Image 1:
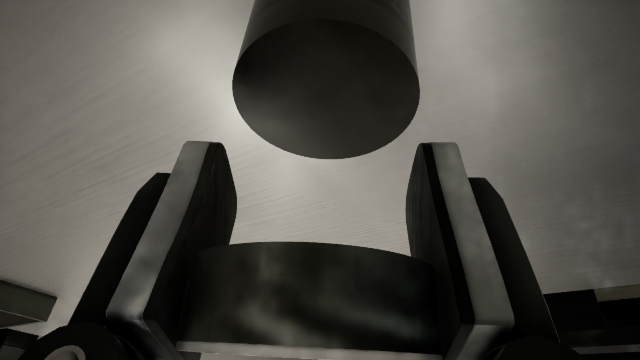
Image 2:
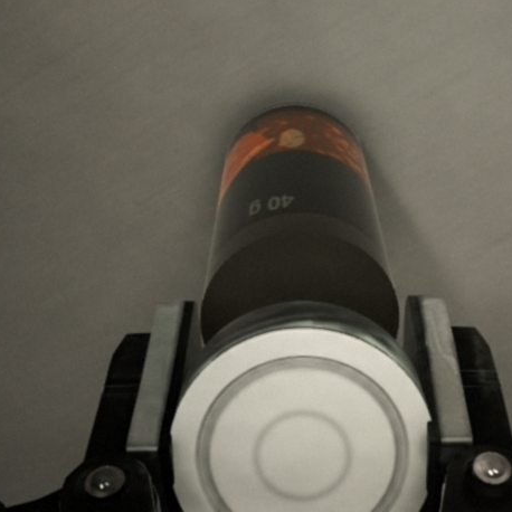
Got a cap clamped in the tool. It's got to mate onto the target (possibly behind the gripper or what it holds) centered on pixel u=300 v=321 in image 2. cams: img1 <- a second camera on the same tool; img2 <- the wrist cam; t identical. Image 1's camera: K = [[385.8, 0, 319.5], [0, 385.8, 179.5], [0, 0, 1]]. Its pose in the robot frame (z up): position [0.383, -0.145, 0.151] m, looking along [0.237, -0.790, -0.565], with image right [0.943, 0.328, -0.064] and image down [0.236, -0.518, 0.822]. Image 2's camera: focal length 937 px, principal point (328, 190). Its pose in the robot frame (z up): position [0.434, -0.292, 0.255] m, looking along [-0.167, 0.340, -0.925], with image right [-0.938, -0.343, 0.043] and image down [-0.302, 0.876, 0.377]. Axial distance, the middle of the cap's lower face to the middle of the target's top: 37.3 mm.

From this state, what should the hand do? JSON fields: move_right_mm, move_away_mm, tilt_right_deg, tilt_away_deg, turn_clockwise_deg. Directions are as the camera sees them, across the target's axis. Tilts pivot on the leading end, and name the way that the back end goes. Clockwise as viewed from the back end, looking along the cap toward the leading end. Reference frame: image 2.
{"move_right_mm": 0.2, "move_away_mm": 3.5, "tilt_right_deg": 0, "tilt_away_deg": 10, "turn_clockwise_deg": 0}

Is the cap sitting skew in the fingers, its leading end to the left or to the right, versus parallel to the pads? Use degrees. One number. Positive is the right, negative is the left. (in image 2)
-1.1

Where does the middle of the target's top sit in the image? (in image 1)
(324, 103)

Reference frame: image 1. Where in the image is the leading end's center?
(313, 273)

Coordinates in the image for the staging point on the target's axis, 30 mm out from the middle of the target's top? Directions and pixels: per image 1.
(315, 225)

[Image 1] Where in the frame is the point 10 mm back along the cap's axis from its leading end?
(310, 336)

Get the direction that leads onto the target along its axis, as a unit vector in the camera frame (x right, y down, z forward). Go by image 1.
[0.06, -0.82, 0.57]

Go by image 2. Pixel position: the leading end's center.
(302, 418)

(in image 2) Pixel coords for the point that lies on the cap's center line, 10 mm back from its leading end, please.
(302, 447)

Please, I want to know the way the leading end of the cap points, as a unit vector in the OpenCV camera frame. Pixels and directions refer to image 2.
[-0.03, -0.20, 0.98]

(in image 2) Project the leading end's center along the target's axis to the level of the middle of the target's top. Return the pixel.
(299, 306)

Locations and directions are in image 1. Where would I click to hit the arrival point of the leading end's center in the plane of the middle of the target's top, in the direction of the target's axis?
(325, 114)

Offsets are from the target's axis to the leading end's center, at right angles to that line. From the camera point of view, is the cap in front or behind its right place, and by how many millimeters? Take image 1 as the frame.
Behind, 3.5 mm

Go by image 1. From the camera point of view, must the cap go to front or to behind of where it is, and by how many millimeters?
To front, 3.5 mm
